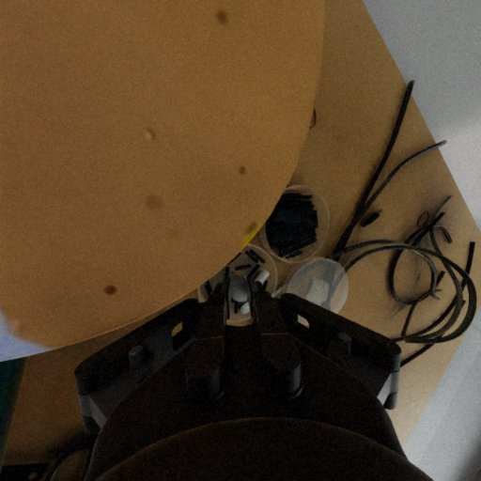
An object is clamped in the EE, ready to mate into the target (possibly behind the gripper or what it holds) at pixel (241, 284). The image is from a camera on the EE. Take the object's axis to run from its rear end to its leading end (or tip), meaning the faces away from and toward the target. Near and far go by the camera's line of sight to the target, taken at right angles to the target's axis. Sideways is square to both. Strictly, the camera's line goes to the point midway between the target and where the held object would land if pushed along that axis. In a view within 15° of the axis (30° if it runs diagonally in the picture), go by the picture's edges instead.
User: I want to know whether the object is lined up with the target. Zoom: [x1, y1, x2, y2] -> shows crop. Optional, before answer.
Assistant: [170, 200, 310, 340]
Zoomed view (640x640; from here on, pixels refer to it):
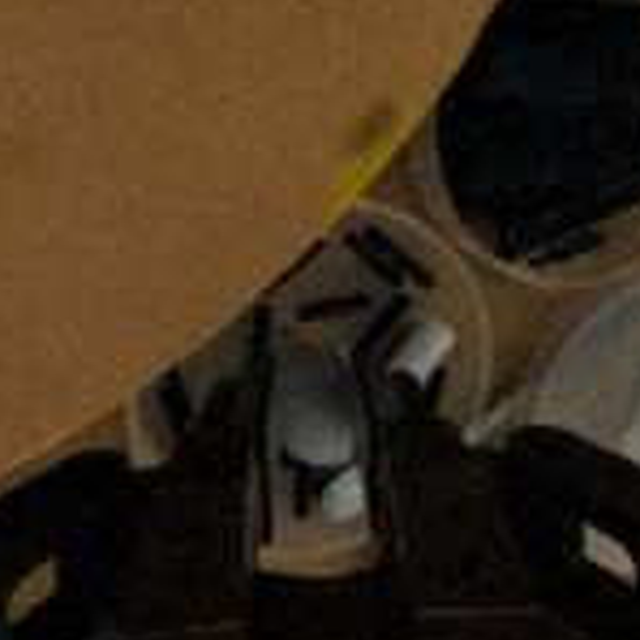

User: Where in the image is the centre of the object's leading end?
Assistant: (313, 391)

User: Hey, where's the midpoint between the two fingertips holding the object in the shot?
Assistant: (315, 406)

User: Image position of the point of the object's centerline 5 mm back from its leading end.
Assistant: (314, 404)

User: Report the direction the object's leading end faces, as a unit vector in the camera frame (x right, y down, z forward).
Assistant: [-0.04, -0.30, 0.95]

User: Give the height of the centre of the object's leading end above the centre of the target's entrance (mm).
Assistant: 3.4 mm

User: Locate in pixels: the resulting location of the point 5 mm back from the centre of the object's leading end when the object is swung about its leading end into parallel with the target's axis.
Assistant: (320, 401)

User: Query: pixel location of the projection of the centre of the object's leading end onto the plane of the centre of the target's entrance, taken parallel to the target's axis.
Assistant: (309, 384)

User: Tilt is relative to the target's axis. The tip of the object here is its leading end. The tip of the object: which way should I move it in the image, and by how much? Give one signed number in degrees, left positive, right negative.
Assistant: 17°

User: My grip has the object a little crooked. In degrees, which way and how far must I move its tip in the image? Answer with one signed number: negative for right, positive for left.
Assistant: 17°

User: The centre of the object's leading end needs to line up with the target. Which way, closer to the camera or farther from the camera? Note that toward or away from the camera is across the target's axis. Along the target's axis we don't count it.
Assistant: Farther
